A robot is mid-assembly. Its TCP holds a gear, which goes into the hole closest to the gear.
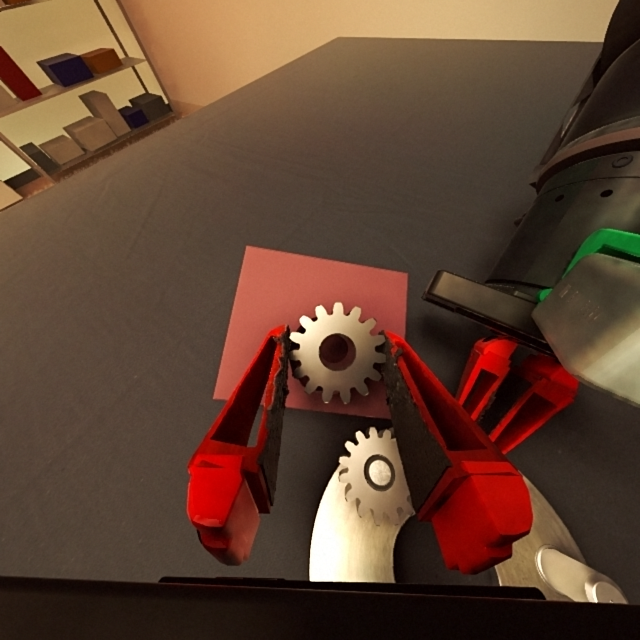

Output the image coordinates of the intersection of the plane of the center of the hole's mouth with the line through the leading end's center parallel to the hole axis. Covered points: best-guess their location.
(331, 349)

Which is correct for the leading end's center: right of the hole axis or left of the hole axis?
right

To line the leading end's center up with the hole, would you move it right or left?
left

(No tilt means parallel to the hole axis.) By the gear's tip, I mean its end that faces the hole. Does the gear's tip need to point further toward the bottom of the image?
Yes

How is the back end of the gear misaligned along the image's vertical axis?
Tilted down

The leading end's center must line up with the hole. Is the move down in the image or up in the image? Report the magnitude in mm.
2.3 mm down

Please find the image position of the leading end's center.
(333, 348)

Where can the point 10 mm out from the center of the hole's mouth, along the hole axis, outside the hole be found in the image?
(330, 352)

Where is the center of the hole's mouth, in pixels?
(327, 353)

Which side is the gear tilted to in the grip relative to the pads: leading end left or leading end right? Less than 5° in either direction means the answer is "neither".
neither

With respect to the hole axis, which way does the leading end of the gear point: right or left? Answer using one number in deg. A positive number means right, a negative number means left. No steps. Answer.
7

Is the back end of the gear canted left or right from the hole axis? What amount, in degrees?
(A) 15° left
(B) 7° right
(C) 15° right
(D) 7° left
D

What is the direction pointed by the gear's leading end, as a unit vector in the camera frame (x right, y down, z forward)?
[0.01, 0.08, 1.00]
